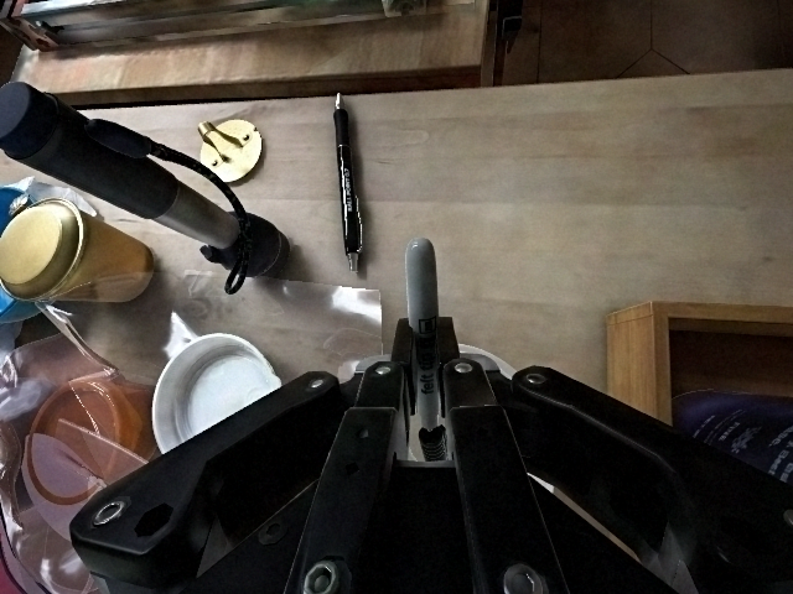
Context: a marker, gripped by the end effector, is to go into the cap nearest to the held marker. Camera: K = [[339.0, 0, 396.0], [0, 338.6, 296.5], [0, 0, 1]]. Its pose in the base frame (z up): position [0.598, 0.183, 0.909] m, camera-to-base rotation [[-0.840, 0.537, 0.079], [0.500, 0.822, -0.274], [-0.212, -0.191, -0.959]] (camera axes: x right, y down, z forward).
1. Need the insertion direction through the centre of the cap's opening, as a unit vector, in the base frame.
[0.33, 0.63, -0.70]

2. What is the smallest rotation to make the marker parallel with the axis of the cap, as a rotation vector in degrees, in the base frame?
[3, 3, 4]

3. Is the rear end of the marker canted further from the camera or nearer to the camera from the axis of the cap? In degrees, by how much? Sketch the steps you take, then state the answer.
Leading end at (429, 430)
50 mm back along its center line: (425, 358)
If it were straight, that would be at (413, 357)
The difference has a component of 3.3 px nearer to the camera
At about 1.62 px/mm, that's 3.3 / 1.62 = 2.0 mm
Its rear end leans asin(2.0 / 50) = 2° that way, so its leading end points further from the camera
=> 2° nearer

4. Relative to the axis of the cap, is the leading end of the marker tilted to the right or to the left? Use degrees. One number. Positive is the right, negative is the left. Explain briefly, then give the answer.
Leading end at (429, 430)
50 mm back along its center line: (425, 358)
If it were straight, that would be at (413, 357)
The difference has a component of 11.7 px to the right
At about 2.37 px/mm, that's 11.7 / 2.37 = 4.9 mm
Its rear end leans asin(4.9 / 50) = 6° that way, so its leading end points to the left
=> -6

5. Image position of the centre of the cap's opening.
(430, 433)

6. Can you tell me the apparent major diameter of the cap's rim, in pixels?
21

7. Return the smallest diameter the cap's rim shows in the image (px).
19

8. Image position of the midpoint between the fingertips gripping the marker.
(425, 339)

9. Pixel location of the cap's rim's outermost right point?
(440, 431)

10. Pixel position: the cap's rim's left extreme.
(419, 436)

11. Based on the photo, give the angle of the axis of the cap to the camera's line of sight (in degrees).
36

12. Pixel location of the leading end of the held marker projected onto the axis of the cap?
(429, 430)

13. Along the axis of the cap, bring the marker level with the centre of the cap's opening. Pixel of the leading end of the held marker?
(430, 433)
